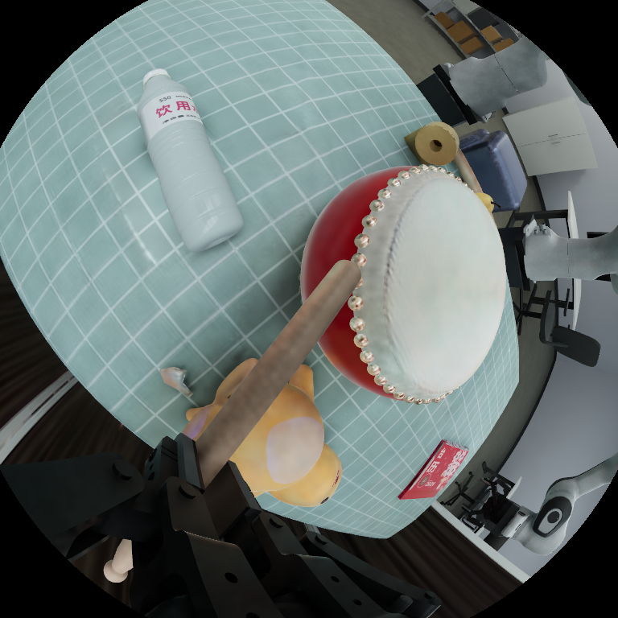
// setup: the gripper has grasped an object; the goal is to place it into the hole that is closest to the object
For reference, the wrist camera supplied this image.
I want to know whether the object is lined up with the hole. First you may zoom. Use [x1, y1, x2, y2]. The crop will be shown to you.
[250, 120, 520, 390]
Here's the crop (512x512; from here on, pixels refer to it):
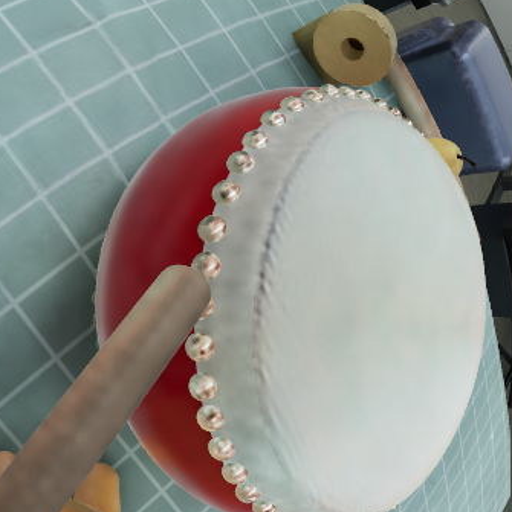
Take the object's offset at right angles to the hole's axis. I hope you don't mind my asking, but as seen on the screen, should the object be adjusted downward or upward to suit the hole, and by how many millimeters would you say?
Downward, 3.5 mm
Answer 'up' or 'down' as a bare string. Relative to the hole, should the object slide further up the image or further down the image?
down
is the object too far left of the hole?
no
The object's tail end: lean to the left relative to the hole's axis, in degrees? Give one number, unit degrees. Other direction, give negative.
1.4
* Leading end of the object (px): [192, 279]
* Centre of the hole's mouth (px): [352, 49]
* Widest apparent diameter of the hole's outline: 25 px
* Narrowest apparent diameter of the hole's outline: 21 px
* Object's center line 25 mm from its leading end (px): [142, 346]
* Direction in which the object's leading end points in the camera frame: [0.57, -0.74, 0.36]
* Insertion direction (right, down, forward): [0.55, -0.73, 0.41]
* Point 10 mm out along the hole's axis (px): [349, 52]
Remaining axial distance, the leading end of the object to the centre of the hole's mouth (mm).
Unclear from this far: roughly 261 to 298 mm. A closer look would help.
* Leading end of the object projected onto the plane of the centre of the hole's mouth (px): [357, 46]
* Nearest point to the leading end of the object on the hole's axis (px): [180, 282]
